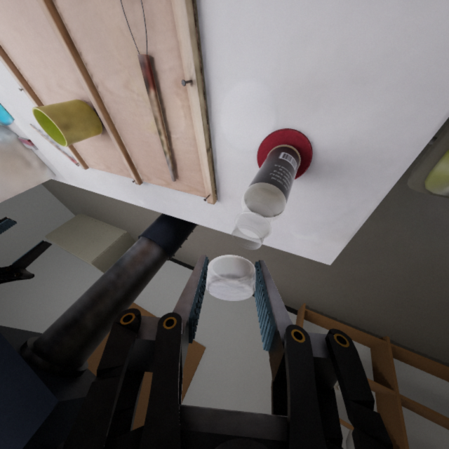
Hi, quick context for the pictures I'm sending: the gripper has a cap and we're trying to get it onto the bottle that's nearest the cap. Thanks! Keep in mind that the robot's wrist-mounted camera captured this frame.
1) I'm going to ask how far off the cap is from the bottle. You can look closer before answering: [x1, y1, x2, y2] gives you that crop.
[190, 210, 300, 320]
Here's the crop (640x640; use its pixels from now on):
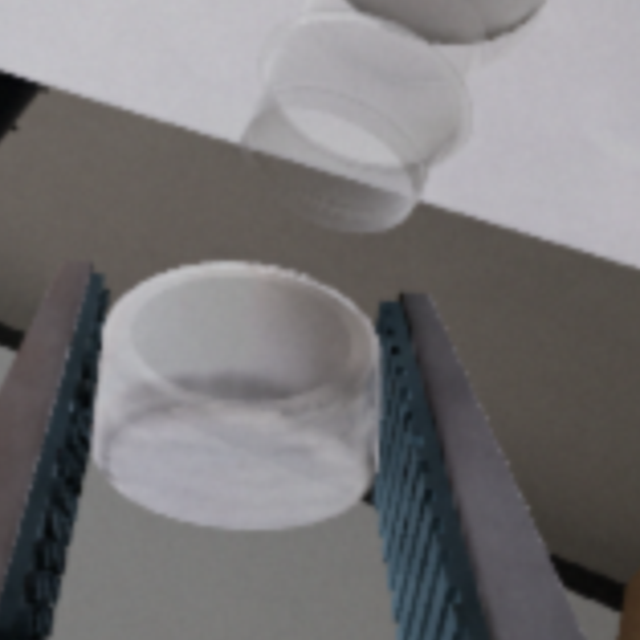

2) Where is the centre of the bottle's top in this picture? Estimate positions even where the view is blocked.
(330, 161)

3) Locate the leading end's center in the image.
(240, 343)

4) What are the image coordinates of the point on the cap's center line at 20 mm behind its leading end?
(232, 470)

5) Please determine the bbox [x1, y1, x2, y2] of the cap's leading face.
[105, 258, 379, 414]

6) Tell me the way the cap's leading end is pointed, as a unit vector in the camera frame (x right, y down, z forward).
[0.09, -0.66, 0.75]

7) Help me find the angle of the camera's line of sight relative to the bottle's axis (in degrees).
53.6°

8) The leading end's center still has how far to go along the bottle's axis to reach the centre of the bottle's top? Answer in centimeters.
3.8 cm

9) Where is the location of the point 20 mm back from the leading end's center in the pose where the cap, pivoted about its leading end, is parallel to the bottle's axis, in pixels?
(183, 463)

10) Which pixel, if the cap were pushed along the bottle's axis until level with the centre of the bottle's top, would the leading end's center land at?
(325, 164)

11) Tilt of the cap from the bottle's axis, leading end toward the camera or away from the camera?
away

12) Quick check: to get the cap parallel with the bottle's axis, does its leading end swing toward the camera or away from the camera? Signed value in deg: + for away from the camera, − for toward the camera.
-10.9

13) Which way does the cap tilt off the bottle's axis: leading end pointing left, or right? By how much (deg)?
left, 18.8°

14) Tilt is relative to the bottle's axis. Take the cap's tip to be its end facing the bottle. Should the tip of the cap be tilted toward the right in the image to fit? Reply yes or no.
yes

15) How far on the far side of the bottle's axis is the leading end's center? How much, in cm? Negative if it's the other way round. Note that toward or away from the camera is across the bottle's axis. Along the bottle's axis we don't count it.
0.2
